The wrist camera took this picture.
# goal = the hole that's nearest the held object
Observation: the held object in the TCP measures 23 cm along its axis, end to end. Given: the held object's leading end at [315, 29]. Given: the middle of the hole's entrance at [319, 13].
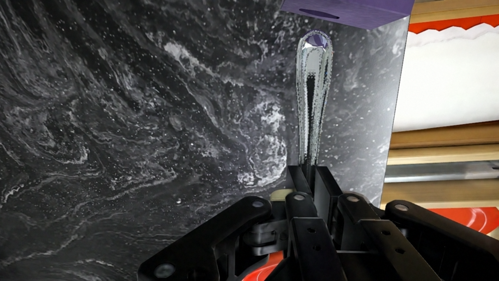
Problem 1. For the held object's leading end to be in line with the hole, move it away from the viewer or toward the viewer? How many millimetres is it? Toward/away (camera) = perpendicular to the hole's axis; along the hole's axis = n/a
1.6 mm away
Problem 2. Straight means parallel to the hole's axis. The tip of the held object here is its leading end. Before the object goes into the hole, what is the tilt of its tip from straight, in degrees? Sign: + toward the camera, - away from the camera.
-4°
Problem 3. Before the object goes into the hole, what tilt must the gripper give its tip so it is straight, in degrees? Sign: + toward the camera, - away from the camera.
+4°
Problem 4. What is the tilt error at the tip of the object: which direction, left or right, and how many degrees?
Left, 11°
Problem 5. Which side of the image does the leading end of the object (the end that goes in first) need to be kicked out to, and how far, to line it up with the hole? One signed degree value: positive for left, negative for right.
-11°
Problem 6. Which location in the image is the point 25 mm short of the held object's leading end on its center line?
[313, 76]
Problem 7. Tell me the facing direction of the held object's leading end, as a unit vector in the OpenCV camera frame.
[0.02, -0.99, -0.13]
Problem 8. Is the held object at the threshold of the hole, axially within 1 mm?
No
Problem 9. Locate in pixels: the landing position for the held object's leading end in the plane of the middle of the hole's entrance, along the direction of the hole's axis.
[319, 13]
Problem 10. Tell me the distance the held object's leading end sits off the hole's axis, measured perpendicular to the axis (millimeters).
1.6
